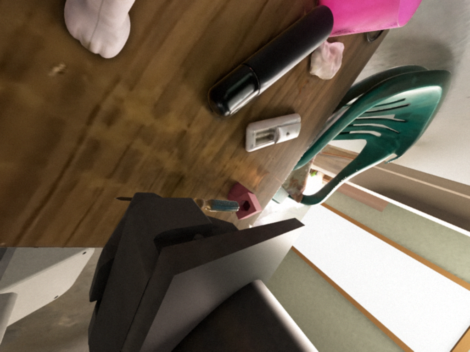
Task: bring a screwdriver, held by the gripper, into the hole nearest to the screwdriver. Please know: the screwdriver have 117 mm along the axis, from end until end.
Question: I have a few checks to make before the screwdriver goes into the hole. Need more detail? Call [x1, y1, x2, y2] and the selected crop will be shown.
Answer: [170, 160, 270, 260]
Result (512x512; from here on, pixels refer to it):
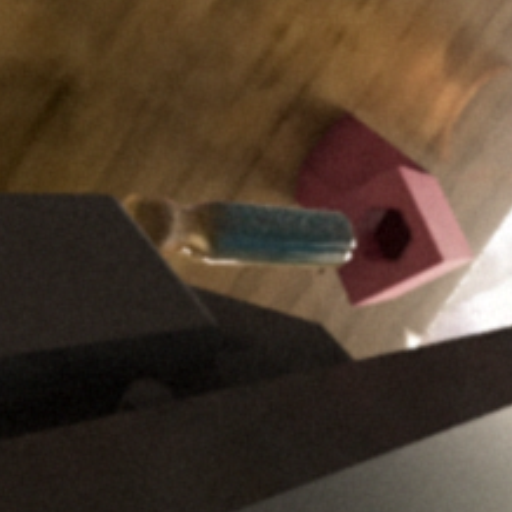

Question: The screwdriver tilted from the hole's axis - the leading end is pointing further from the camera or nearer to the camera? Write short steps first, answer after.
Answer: Leading end at x=342, y=240
30 mm back along its center line: x=236, y=232
If it were straight, that would be at x=289, y=240
The difference has a component of 59.8 px further from the camera
At about 4.41 px/mm, that's 59.8 / 4.41 = 13.6 mm
Its rear end leans asin(13.6 / 30) = 27° that way, so its leading end points nearer to the camera
Answer: Nearer

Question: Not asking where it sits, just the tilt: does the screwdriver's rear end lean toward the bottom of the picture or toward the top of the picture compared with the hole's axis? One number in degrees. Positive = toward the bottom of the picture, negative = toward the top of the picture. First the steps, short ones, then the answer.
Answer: Leading end at x=342, y=240
30 mm back along its center line: x=236, y=232
If it were straight, that would be at x=289, y=240
The difference has a component of 7.3 px toward the top of the picture
At about 5.0 px/mm, that's 7.3 / 5.0 = 1.5 mm
Its rear end leans asin(1.5 / 30) = 3° that way, so its leading end points toward the bottom of the picture
Answer: -3

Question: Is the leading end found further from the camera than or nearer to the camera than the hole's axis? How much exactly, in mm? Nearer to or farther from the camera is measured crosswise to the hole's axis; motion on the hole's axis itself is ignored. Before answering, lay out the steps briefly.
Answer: Leading end at x=342, y=240, hole at x=382, y=234
Gap along the axis ≈ 24.1 mm
Pushed straight in, it lands at x=374, y=239
Its miss has a component of 7.8 px further from the camera
Scale that way ≈ 3.64 px/mm
Offset = 7.8 / 3.64 = 2.1 mm
Answer: 2.1 mm further
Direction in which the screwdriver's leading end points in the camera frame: [0.74, 0.18, 0.64]
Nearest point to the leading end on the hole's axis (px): x=350, y=234
